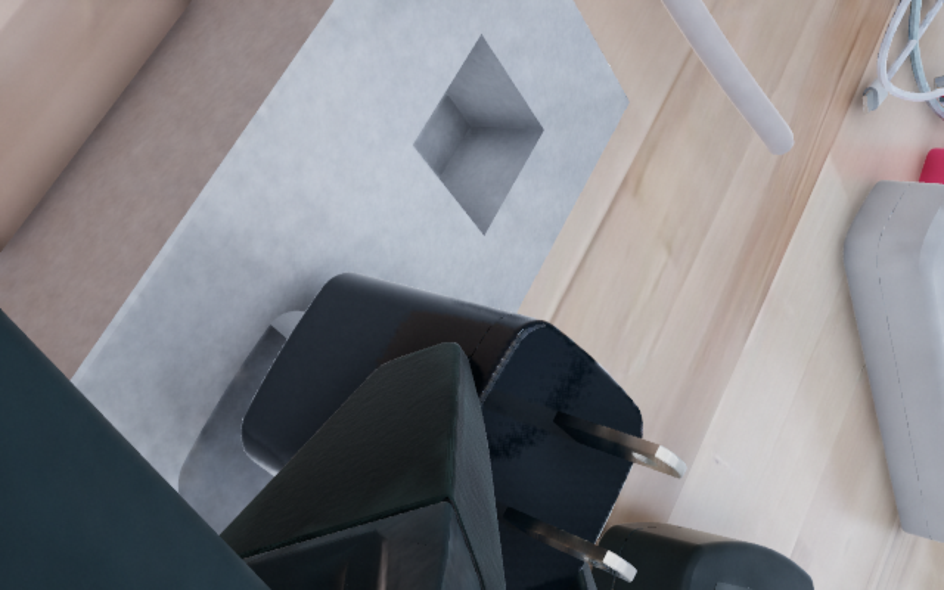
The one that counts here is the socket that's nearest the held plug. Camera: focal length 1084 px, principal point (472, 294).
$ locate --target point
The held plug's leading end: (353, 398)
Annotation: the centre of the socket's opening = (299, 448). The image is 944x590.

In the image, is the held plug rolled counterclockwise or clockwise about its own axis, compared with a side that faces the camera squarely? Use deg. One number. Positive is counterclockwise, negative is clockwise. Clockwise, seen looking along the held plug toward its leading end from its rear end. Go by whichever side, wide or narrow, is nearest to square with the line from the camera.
-11
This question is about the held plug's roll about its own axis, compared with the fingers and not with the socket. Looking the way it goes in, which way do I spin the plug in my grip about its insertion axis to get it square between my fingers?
Clockwise
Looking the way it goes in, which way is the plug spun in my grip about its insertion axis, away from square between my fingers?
Counterclockwise
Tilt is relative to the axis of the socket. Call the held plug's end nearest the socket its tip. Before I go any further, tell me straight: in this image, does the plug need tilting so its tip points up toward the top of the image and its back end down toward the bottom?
No
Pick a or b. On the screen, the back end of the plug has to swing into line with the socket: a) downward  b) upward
b
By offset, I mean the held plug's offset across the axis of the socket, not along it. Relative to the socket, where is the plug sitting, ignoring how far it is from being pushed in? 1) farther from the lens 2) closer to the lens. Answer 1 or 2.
1
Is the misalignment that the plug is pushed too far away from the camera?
Yes
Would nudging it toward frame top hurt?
Yes
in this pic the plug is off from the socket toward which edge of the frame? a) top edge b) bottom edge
a
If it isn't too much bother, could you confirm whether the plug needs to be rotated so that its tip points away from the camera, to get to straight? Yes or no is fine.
No
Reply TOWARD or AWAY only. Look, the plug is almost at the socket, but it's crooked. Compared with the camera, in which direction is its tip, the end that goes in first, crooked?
AWAY
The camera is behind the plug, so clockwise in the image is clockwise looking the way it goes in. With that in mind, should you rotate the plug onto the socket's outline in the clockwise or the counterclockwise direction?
Rotate it in the clockwise direction.
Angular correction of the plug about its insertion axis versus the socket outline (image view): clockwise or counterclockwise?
clockwise
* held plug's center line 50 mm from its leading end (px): (621, 504)
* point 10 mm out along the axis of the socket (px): (345, 464)
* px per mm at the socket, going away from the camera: 5.1
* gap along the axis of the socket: 5.8 mm
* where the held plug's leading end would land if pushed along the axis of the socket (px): (326, 390)
